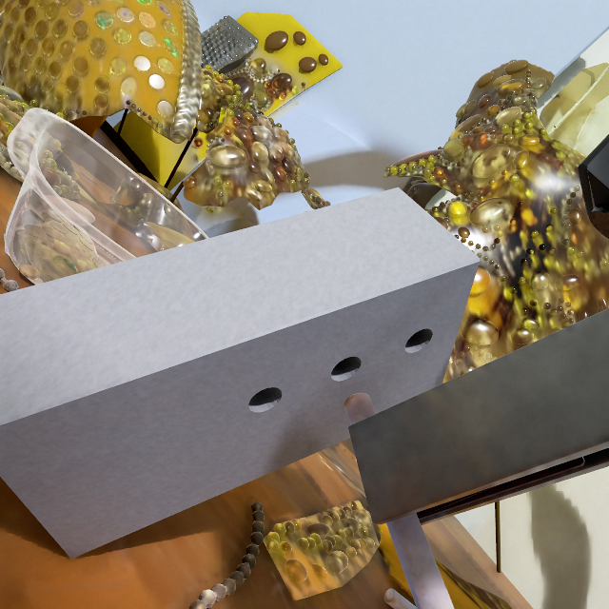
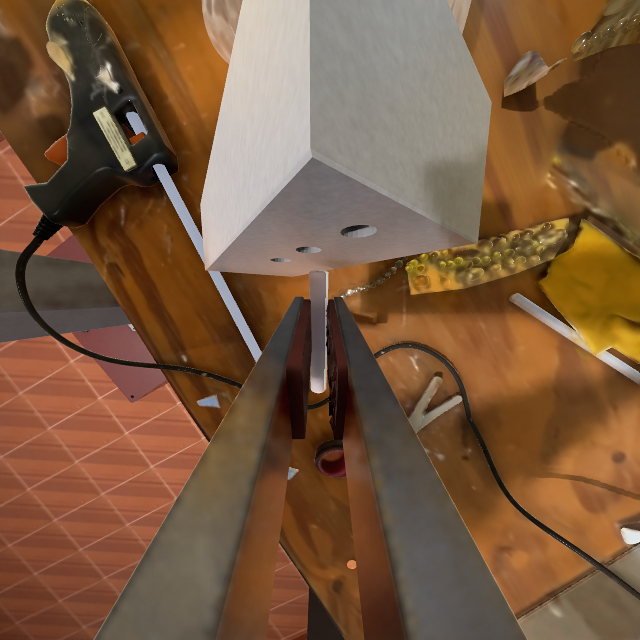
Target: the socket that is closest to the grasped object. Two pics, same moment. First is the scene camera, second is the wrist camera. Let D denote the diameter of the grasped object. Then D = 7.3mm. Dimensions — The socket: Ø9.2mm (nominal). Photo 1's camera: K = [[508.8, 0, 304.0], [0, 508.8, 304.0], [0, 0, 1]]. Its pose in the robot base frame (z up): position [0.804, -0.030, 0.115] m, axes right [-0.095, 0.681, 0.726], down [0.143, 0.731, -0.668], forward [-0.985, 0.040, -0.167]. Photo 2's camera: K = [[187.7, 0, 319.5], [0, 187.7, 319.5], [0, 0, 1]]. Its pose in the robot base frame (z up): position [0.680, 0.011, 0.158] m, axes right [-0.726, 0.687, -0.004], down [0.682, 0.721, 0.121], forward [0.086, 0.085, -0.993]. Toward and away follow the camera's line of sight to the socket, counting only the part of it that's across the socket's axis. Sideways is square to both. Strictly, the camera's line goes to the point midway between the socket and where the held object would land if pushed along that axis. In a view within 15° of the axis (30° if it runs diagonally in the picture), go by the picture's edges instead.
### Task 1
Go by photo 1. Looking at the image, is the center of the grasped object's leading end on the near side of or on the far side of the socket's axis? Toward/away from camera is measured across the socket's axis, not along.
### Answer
far side
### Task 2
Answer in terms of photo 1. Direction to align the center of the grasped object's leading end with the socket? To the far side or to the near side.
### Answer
near side
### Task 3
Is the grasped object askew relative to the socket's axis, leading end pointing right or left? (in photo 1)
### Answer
right
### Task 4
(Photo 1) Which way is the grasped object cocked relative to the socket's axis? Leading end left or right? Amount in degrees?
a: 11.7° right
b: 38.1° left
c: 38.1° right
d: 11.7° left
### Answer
a
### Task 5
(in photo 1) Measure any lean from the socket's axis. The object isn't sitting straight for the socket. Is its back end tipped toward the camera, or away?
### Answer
Away
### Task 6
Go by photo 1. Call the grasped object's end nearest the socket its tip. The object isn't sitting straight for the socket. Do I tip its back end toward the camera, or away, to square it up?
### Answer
Toward
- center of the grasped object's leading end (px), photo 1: (356, 399)
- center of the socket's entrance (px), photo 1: (346, 369)
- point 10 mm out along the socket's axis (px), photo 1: (365, 396)
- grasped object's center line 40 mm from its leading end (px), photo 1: (416, 557)
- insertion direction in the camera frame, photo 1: [-0.43, -0.63, 0.65]
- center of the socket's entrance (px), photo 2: (308, 250)
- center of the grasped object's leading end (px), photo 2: (318, 271)
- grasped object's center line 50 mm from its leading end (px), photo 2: (318, 382)
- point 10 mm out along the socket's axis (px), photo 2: (308, 278)
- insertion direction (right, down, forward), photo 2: [0.00, -0.99, -0.12]
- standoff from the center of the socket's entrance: 7 mm
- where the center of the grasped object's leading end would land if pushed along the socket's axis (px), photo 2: (318, 252)
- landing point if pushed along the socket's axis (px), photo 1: (343, 380)
